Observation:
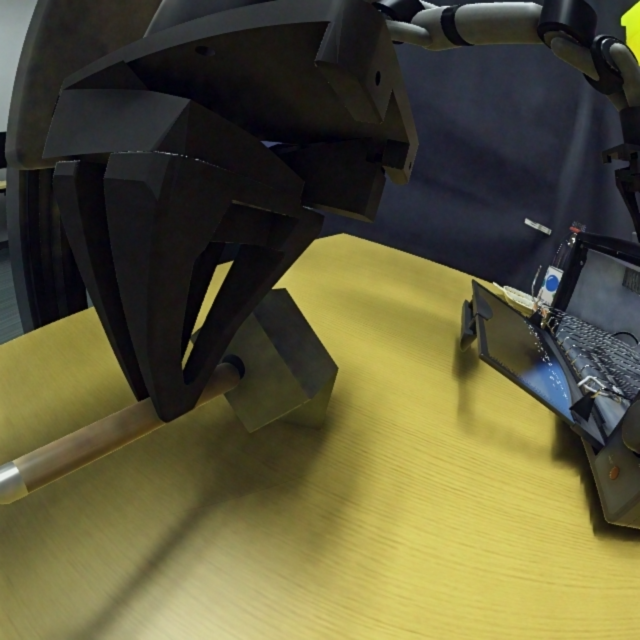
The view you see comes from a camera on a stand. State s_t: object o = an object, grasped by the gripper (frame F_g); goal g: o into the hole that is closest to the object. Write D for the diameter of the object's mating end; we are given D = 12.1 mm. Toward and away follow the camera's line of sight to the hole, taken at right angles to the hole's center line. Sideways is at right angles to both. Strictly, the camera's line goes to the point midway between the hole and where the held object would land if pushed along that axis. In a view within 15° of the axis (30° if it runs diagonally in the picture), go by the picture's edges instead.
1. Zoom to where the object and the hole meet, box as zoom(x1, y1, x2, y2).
zoom(180, 310, 280, 410)
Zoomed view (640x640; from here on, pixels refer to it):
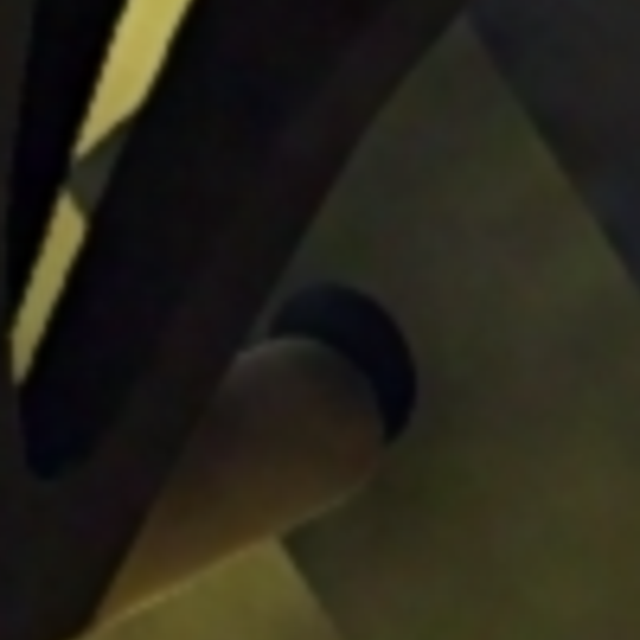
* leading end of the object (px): (323, 412)
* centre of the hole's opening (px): (339, 370)
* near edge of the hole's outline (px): (404, 337)
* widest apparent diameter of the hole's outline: 180 px
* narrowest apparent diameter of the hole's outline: 142 px
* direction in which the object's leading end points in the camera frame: [0.31, -0.13, 0.94]
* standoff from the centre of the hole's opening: 2.3 mm
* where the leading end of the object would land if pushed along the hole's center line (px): (340, 403)
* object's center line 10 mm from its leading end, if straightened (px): (243, 453)
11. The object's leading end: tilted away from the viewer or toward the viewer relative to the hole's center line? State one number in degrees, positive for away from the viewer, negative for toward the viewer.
-1
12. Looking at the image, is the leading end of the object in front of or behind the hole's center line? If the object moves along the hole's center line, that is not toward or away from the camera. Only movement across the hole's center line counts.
behind
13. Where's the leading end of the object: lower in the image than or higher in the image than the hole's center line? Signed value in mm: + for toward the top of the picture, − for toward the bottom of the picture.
-2.1
